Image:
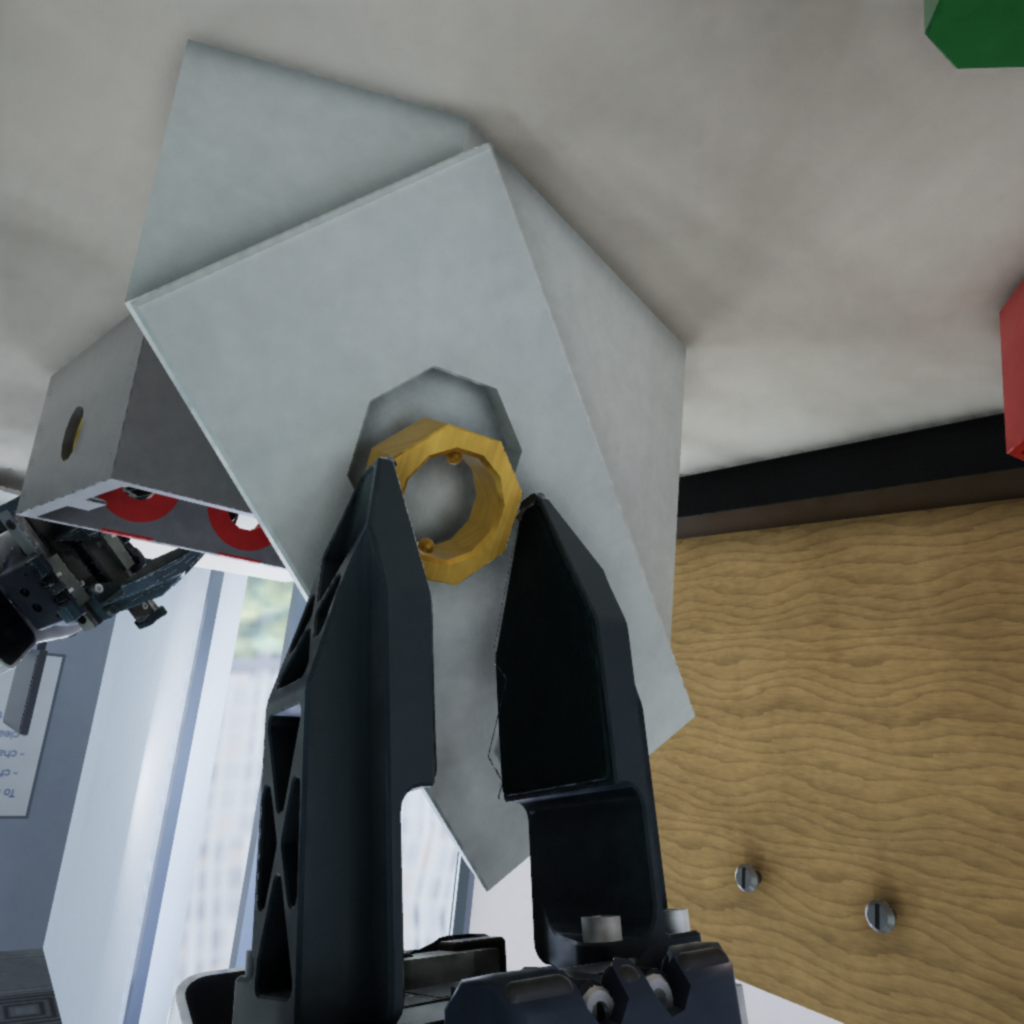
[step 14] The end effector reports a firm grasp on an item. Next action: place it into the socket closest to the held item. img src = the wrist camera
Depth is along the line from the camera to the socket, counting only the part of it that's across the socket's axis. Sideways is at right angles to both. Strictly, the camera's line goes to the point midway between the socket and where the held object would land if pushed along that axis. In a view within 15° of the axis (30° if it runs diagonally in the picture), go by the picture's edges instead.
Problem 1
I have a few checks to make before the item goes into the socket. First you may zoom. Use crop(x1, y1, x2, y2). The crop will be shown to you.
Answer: crop(170, 210, 650, 690)
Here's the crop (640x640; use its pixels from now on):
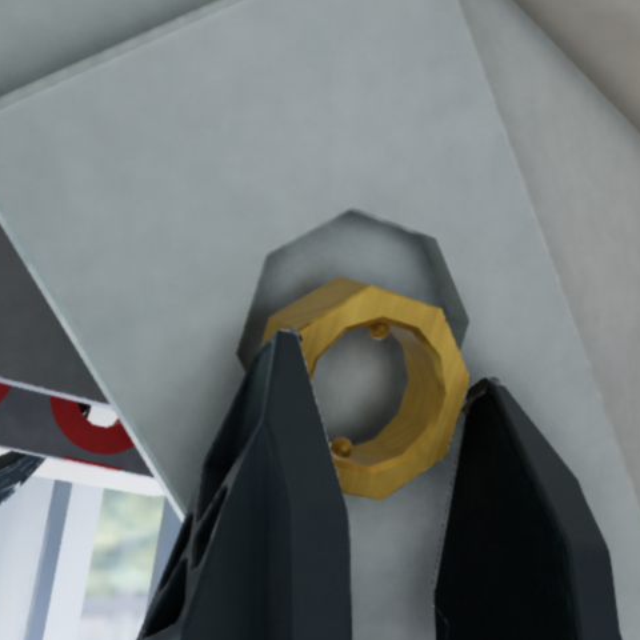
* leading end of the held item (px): [344, 380]
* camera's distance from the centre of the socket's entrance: 14.5 cm
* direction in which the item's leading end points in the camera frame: [-0.52, -0.22, 0.82]
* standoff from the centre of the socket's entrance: 1.7 mm
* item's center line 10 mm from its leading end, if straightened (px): [375, 396]
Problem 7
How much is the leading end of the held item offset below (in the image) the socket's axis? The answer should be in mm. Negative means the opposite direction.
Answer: 6.5
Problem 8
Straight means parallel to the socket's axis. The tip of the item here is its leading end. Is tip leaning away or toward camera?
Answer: toward
